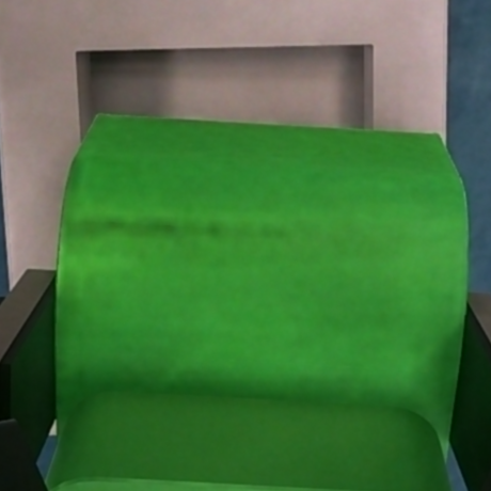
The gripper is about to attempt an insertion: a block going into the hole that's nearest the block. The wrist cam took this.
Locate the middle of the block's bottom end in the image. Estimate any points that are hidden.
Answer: [259, 274]

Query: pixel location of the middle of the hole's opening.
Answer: [228, 191]

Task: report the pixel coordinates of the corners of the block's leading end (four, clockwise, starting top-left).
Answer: [96, 112], [440, 132], [403, 418], [97, 402]

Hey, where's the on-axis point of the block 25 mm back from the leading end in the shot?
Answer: [256, 350]

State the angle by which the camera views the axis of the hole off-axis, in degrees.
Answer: 16

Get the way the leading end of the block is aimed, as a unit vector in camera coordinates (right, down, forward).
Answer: [0.01, -0.32, 0.95]

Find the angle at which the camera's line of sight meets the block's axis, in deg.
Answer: 30

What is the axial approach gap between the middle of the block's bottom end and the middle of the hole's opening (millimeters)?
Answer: 31.3

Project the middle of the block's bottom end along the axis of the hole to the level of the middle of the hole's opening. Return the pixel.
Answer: [258, 223]

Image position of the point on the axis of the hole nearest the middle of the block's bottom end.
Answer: [224, 237]

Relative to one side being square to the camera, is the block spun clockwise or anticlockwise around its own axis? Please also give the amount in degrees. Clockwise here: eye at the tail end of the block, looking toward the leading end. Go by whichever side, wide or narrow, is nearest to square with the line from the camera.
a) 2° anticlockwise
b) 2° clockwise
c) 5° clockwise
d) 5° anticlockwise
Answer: b

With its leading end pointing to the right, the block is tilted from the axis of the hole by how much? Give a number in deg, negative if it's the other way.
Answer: 1

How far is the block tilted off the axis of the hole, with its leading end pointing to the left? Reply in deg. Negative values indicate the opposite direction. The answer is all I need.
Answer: -1

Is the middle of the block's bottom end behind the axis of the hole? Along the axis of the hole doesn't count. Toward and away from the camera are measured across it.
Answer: yes

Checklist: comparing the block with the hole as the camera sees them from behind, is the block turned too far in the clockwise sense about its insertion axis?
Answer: Yes

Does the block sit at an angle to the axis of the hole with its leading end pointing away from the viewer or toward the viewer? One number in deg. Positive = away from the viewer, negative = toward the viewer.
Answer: -8
